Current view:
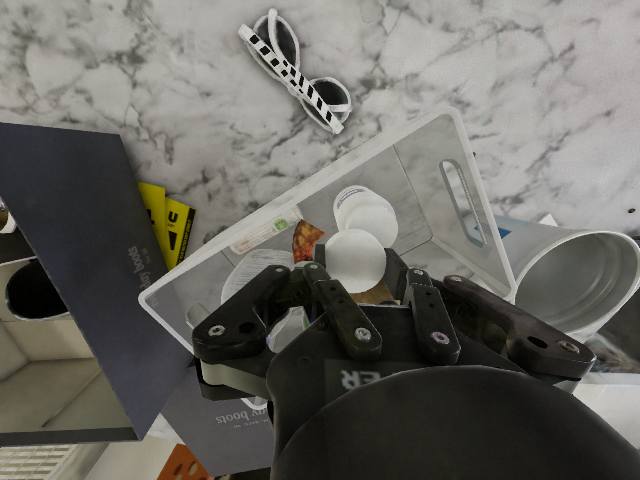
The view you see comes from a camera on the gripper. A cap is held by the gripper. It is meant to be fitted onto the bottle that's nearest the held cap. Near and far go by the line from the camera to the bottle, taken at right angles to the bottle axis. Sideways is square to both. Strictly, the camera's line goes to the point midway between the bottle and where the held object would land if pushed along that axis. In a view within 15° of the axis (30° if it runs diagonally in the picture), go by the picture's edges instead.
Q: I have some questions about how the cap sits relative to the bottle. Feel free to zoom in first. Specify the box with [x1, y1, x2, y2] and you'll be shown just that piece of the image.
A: [230, 140, 410, 320]
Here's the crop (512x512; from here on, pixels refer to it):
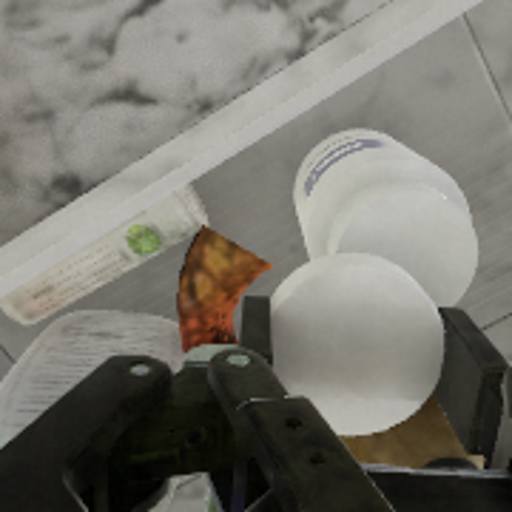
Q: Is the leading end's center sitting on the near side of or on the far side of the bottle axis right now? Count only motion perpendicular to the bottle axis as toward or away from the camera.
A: Far side
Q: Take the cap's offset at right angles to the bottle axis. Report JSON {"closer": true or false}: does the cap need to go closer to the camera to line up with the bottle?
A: {"closer": true}
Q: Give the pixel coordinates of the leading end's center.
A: (346, 336)
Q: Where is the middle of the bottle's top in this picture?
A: (406, 261)
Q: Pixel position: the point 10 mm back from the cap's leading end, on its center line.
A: (352, 349)
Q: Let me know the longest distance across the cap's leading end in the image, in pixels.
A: 174 px
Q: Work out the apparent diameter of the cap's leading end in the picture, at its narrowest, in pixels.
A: 159 px
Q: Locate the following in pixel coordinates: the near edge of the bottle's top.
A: (376, 199)
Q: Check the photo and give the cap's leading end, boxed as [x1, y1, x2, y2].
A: [260, 252, 432, 413]
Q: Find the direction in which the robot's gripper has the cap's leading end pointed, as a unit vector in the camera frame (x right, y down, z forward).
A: [-0.01, -0.28, 0.96]
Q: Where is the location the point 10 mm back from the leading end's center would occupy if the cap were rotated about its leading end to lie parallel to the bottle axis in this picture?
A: (352, 352)
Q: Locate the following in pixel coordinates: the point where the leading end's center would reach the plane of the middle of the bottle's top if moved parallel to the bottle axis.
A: (339, 315)
